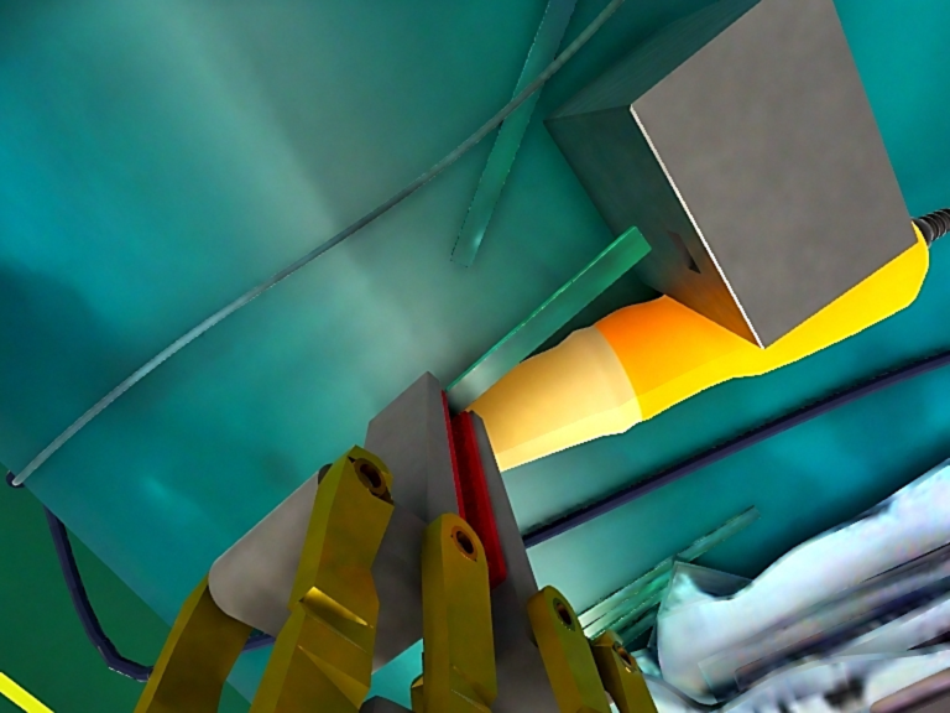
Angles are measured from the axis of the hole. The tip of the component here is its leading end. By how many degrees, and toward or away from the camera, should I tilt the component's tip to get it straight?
4 degrees, away from the camera.

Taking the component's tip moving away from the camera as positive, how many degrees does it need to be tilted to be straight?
4°

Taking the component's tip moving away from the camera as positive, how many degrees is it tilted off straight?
-4°

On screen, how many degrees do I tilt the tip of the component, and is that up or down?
4°, down

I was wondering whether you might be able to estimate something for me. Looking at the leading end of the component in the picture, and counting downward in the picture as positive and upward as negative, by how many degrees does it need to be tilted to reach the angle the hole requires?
+4°

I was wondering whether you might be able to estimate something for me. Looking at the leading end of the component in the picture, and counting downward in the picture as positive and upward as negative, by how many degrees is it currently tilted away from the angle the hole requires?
-4°

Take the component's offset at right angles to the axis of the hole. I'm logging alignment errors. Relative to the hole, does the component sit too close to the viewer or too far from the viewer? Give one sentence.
It sits too close to the viewer.

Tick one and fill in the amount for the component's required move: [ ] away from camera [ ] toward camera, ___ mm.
Away from camera, 8.7 mm

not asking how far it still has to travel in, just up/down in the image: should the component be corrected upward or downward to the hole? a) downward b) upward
a
